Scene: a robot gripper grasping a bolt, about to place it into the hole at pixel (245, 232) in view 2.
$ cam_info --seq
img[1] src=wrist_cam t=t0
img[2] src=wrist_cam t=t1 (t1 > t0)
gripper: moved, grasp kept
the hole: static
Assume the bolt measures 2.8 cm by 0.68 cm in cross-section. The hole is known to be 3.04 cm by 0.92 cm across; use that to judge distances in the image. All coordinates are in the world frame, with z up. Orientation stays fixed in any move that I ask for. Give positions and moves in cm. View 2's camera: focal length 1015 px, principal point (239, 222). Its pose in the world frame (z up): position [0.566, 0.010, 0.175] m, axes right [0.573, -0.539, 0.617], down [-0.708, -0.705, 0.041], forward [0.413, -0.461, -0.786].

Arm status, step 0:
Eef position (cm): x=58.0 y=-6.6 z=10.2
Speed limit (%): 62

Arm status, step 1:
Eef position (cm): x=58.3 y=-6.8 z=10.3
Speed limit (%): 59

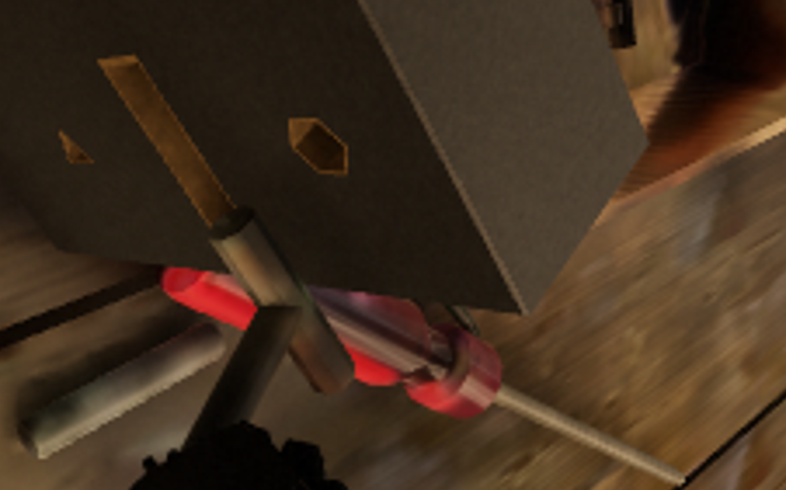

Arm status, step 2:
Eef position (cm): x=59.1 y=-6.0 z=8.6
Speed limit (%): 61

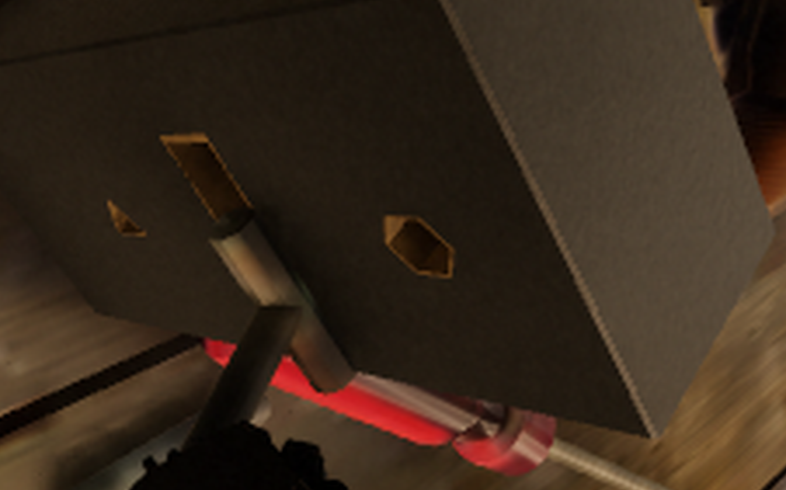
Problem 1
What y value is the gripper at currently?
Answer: -6.0
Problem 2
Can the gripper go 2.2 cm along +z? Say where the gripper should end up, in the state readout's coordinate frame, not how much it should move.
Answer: x=59.1 y=-6.0 z=10.8
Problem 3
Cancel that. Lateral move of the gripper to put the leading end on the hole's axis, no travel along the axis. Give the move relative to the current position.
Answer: x=0.1 y=0.8 z=-0.6
